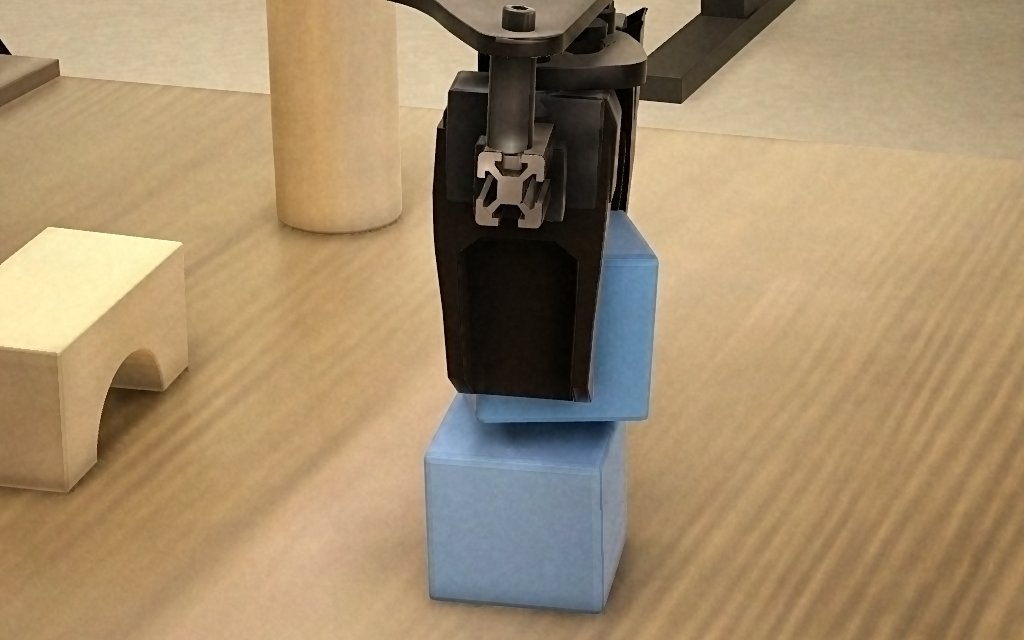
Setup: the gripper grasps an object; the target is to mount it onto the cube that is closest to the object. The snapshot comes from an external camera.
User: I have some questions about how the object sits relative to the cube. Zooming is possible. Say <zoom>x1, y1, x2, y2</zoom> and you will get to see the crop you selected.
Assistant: <zoom>330, 220, 750, 640</zoom>
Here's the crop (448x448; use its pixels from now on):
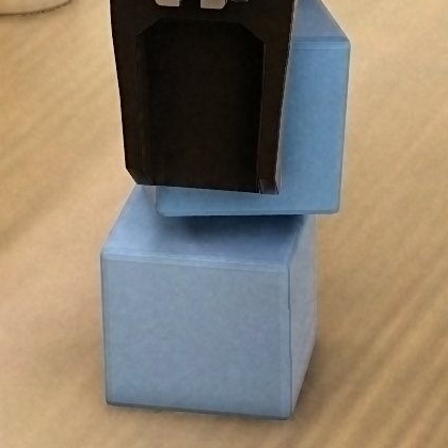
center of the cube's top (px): (210, 216)
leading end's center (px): (232, 181)
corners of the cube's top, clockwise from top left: (138, 173), (318, 184), (287, 262), (95, 249)
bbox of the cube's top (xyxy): [95, 173, 318, 262]
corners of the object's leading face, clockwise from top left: (127, 150), (303, 148), (342, 214), (155, 216)
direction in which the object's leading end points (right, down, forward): [-0.05, 0.95, 0.32]
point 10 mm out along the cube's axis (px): (209, 155)
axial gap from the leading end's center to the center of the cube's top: 3.4 mm
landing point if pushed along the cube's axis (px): (232, 201)

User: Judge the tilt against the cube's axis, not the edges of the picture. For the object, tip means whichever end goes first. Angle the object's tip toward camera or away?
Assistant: away

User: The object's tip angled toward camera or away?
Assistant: toward

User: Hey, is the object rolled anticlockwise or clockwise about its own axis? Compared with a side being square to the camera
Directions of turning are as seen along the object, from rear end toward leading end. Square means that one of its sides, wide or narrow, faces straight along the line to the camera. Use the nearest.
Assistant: anticlockwise

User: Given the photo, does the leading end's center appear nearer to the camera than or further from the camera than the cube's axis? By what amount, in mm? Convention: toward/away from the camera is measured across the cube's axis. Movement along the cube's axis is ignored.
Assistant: 5.5 mm further

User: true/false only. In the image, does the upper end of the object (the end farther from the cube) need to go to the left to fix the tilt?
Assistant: true

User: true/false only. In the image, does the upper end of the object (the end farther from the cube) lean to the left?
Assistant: false

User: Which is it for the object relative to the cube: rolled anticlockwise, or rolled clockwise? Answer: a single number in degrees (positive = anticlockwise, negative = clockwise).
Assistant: +21
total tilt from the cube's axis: 5°
